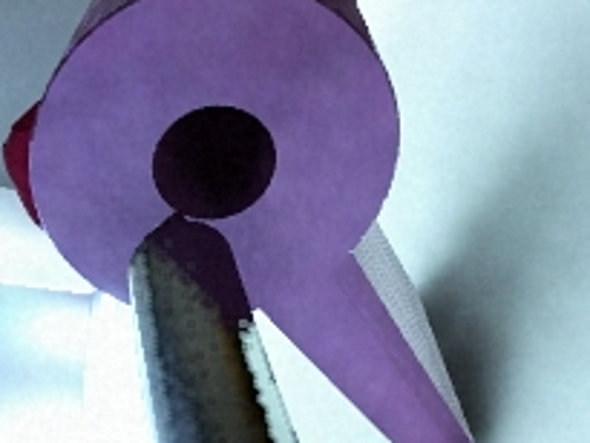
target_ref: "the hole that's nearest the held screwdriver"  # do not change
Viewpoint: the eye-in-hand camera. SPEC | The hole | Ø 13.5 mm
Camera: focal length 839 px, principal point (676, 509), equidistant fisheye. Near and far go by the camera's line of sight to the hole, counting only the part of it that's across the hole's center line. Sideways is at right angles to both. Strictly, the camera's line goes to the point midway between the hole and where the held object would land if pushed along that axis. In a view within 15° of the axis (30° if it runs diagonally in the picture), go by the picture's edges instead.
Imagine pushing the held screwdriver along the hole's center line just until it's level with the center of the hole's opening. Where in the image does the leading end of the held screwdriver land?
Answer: (175, 173)

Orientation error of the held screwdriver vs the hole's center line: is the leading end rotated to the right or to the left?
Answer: Left

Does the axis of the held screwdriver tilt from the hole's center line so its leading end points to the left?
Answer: Yes

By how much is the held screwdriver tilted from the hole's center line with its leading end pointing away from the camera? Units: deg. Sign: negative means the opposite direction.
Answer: 6

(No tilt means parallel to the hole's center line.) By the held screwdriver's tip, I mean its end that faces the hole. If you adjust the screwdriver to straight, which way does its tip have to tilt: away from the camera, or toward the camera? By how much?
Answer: Toward the camera, 6 degrees

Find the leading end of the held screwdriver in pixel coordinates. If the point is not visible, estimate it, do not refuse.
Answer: (171, 218)

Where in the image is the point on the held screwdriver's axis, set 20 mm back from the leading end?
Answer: (191, 320)

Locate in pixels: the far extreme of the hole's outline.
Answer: (210, 220)

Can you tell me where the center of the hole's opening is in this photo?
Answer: (214, 164)

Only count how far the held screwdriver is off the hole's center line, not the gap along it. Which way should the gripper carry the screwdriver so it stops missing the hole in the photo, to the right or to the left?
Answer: It should carry it to the right.

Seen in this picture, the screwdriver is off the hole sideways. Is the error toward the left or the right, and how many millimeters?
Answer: Toward the left, 4 mm

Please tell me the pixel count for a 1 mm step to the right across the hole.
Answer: 9.2

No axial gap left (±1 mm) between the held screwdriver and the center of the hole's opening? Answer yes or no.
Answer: No

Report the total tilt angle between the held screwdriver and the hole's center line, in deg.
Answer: 9
